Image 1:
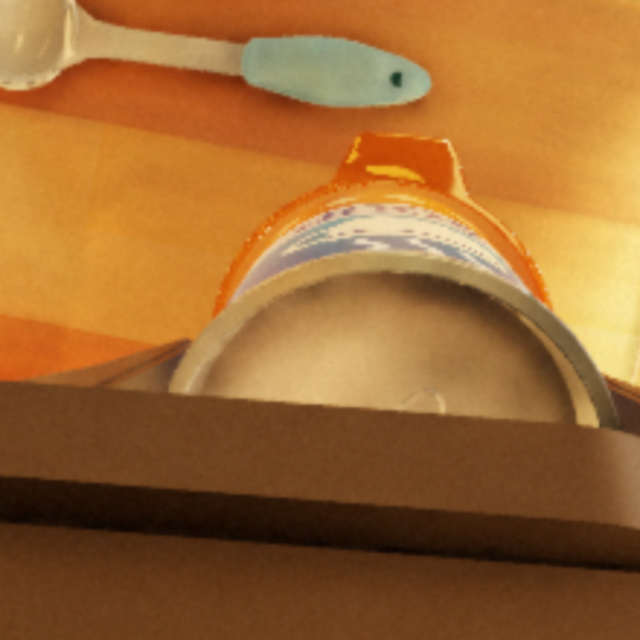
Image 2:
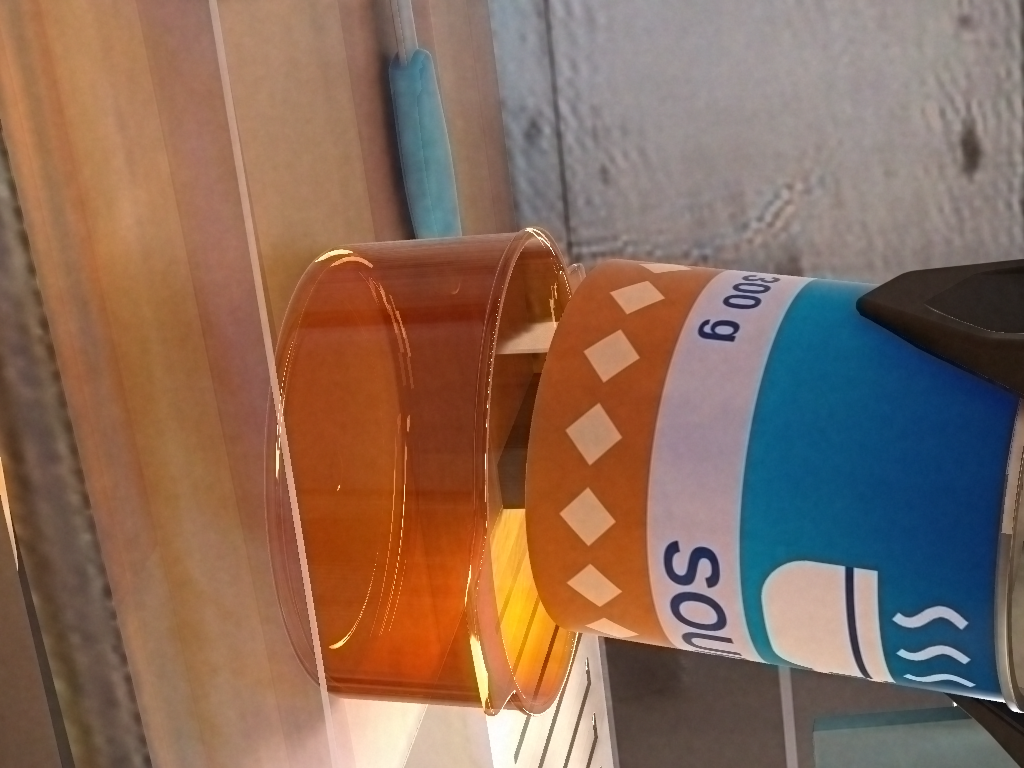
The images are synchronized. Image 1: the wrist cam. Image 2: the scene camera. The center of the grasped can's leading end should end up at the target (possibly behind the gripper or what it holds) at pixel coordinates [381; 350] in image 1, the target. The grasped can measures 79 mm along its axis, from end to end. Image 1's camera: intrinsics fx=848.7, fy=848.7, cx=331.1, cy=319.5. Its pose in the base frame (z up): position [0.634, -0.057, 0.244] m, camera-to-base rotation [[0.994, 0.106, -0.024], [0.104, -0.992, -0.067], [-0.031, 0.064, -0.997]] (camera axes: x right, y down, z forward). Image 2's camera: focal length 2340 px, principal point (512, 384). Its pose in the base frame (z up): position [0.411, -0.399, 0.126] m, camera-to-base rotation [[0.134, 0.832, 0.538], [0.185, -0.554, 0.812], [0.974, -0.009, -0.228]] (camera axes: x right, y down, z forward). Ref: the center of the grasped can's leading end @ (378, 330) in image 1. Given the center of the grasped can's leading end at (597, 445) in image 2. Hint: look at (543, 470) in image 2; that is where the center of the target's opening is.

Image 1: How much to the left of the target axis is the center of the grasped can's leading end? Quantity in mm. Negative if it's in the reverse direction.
1

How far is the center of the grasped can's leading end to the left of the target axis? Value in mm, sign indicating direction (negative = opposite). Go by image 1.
1

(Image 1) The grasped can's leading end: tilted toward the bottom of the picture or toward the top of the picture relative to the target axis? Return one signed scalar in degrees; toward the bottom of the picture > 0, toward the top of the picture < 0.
-12

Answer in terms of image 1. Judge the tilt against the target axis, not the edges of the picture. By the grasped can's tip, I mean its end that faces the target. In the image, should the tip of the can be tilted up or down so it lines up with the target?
down

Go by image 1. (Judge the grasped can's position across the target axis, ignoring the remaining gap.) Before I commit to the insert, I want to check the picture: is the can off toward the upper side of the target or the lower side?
It's off toward the upper side in the picture.

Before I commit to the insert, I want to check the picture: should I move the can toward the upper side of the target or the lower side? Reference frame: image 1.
Move it toward the lower side in the picture.

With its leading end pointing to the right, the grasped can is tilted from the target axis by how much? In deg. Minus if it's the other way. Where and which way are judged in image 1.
1

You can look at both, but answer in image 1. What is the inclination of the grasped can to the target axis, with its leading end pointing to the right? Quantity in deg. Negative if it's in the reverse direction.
1
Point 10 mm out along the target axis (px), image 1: (383, 354)
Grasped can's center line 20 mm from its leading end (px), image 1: (379, 357)
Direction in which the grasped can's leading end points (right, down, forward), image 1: [0.04, -0.27, 0.96]
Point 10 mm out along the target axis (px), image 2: (600, 470)
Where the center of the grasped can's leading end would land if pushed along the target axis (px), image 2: (547, 445)
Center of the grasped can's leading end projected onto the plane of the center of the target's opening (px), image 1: (377, 327)

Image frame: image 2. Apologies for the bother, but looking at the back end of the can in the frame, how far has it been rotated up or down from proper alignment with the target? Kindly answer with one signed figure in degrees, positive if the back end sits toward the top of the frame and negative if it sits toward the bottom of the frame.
-7°

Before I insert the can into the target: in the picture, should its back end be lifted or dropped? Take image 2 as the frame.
Lifted
